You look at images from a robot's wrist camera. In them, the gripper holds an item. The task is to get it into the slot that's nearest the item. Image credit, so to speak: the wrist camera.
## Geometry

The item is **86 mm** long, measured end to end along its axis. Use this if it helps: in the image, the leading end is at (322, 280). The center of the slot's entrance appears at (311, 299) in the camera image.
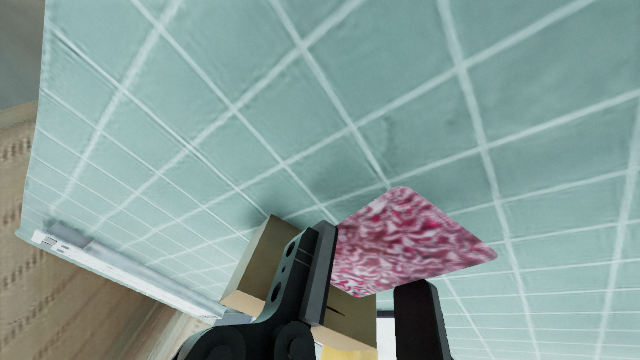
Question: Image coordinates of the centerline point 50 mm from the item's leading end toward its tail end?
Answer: (381, 254)
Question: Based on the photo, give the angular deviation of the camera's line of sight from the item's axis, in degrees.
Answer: 37°
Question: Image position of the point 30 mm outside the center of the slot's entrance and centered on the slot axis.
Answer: (338, 290)
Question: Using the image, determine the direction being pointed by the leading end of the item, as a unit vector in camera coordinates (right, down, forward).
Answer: [-0.56, 0.54, 0.63]
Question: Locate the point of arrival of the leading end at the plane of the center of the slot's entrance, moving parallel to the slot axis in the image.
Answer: (304, 287)
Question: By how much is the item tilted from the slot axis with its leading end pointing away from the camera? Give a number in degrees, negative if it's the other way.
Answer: 0
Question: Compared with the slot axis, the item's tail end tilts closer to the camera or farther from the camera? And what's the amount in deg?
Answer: 0°
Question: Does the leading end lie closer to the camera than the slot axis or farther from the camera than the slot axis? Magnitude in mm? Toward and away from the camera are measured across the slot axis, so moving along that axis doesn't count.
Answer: closer, 2.8 mm
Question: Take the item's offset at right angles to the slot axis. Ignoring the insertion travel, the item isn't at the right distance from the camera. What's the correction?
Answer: Move it farther from the camera.
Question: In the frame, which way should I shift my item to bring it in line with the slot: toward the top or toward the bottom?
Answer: bottom
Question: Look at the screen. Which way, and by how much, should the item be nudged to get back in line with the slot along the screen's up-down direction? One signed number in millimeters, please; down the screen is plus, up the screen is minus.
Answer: +8.4 mm
